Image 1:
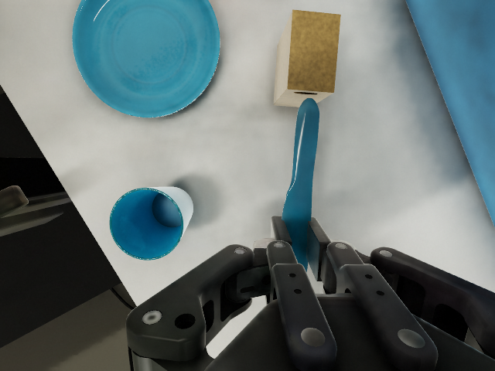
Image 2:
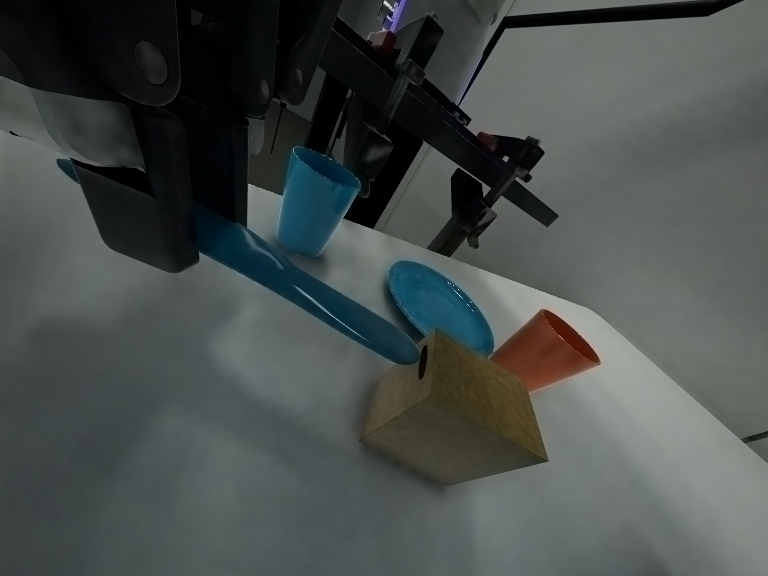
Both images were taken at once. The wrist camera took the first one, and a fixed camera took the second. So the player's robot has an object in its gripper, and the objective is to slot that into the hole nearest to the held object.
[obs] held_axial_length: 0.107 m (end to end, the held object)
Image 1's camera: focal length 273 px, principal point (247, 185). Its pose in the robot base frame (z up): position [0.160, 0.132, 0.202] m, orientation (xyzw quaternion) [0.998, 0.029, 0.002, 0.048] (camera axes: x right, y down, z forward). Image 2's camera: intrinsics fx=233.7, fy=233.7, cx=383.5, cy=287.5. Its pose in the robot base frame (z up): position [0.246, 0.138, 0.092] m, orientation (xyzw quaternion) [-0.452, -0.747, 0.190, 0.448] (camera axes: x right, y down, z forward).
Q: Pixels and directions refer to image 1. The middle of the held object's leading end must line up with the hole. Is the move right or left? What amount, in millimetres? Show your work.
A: Leading end at (309, 98), hole at (305, 93)
Gap along the axis ≈ 3.2 mm
Pushed straight in, it lands at (310, 92)
Its miss has a component of 4.5 px right
Scale that way ≈ 1.8 px/mm
Offset = 4.5 / 1.8 = 2.5 mm
=> 2.5 mm left

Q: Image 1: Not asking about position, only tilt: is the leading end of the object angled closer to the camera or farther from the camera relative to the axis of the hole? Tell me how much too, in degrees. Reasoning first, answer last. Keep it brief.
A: If it were straight, the object would be seen about 77° from end-on
It's seen about 77° from end-on
Its tail end leans 77 - 77 = 0°
=> 0°

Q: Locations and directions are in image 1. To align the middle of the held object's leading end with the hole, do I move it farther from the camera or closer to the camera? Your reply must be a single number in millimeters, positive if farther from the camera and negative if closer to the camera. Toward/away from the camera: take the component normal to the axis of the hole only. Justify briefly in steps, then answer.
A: Image 1: leading end at (309, 98), hole at (305, 93)
Image 2: leading end at (418, 357), hole at (423, 361)
Let g be the gap along the axis, d the offset away from image 1's camera, and s the offset to the right in image 1
s ≈ 2.5 mm
In image 1 it looks 2.7 mm out along the axis: 0.97 g + 0.23 d = 2.7
In image 2 it looks -0.3 mm across the axis (down is positive): 0.86 d + 0.52 s = -0.3
Solving: g = 3.2 mm, d = -1.9 mm
=> 1.9
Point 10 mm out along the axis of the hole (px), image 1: (304, 111)
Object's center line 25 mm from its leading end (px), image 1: (305, 143)
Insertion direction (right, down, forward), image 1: [0.06, -0.99, -0.09]
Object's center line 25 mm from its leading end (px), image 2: (350, 317)
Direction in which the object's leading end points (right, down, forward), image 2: [0.84, 0.52, 0.11]
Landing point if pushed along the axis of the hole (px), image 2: (427, 362)

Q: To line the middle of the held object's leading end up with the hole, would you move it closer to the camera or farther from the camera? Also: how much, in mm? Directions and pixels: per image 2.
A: 3.1 mm farther

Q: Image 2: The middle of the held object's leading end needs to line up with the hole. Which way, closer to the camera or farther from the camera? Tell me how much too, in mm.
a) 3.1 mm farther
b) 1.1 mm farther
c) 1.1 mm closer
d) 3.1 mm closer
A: a
